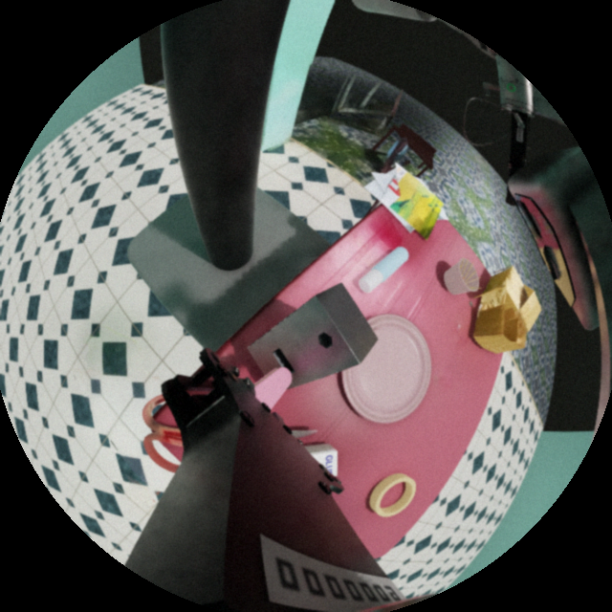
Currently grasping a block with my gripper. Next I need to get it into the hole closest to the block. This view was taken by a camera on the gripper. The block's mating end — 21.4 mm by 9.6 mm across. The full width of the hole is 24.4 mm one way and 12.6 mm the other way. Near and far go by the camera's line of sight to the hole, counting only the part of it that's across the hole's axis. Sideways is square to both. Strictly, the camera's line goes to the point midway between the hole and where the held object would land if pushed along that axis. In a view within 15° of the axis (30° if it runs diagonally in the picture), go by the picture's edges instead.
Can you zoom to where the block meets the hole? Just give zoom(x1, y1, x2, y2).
zoom(210, 310, 310, 410)
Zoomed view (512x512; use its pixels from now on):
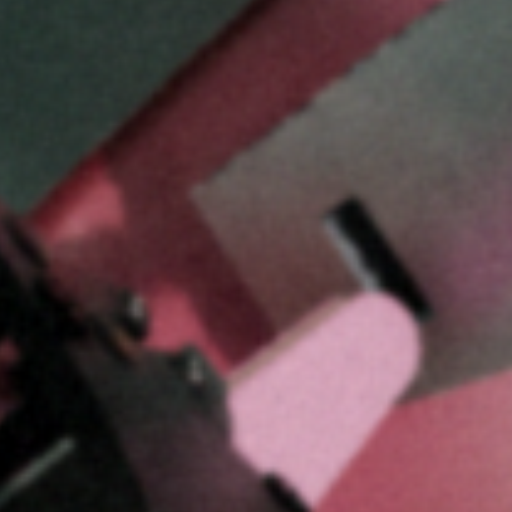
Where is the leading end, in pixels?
(392, 317)
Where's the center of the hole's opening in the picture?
(376, 266)
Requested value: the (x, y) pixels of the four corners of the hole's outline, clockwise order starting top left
(318, 217), (356, 194), (438, 317), (396, 334)
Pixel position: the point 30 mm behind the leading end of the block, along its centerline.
(278, 427)
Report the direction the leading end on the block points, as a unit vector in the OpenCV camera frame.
[0.50, -0.36, 0.78]
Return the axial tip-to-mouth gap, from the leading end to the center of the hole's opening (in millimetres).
4.2 mm
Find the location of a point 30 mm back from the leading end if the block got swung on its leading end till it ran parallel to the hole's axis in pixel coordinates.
(265, 414)
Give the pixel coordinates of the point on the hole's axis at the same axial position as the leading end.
(360, 278)
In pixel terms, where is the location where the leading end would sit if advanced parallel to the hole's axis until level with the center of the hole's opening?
(408, 304)
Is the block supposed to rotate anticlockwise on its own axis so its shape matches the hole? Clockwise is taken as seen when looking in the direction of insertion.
Yes
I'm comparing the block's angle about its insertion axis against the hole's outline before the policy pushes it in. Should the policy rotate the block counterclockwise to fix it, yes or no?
Yes.
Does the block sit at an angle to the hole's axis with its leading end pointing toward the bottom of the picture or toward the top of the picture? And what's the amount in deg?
Up, 5 degrees
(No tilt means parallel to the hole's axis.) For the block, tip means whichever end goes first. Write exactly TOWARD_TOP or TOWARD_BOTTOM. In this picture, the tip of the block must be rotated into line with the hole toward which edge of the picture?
TOWARD_BOTTOM
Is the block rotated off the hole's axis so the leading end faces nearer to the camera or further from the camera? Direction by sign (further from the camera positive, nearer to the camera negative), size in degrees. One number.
1
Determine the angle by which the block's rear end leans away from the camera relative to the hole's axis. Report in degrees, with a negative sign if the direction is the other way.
-1
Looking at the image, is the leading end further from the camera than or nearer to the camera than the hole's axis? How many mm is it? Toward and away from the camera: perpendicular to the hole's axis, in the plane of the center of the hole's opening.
Nearer, 0.4 mm
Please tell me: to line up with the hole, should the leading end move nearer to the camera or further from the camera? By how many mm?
Further, 0.4 mm
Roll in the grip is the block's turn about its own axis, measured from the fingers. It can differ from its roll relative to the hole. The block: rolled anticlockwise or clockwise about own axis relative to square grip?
Clockwise
